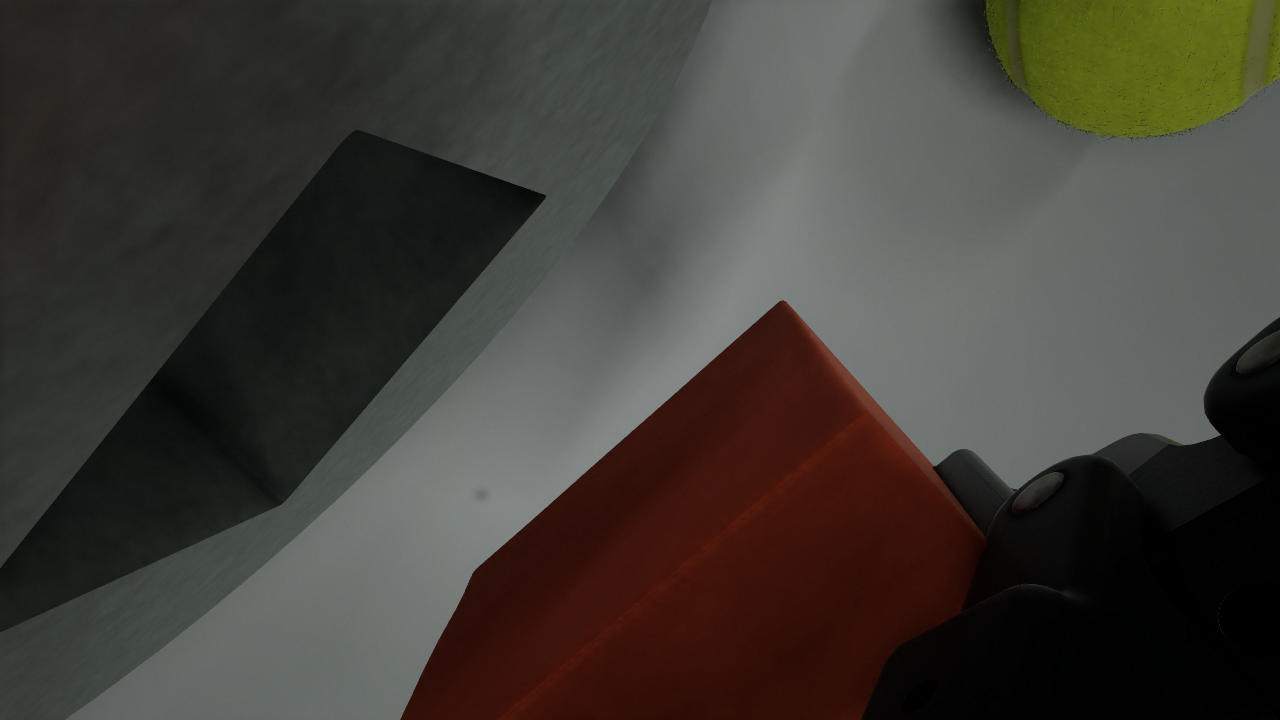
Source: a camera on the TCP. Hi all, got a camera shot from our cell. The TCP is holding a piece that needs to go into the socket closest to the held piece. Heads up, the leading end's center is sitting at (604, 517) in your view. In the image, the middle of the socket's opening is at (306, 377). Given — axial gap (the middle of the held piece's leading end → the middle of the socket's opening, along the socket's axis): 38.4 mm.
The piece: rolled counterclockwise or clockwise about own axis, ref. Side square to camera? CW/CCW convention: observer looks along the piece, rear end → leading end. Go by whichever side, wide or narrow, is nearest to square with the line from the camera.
counterclockwise
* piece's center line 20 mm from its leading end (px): (721, 638)
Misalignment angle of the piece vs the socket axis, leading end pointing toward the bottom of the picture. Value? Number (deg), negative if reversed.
-2
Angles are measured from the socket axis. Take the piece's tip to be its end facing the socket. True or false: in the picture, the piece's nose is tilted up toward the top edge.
True
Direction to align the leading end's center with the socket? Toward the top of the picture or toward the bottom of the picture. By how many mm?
12.0 mm down
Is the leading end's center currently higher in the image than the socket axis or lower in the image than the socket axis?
higher
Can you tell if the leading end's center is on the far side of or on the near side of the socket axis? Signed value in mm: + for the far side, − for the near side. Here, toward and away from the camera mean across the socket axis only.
-10.6
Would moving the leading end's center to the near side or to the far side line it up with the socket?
far side
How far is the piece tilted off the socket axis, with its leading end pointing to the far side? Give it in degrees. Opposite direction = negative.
-11
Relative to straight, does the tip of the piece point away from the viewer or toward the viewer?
toward
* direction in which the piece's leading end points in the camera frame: [-0.68, -0.72, -0.12]
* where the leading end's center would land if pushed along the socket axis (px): (361, 288)
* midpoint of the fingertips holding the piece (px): (803, 661)
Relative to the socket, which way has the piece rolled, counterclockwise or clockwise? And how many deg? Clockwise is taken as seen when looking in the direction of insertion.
1° counterclockwise
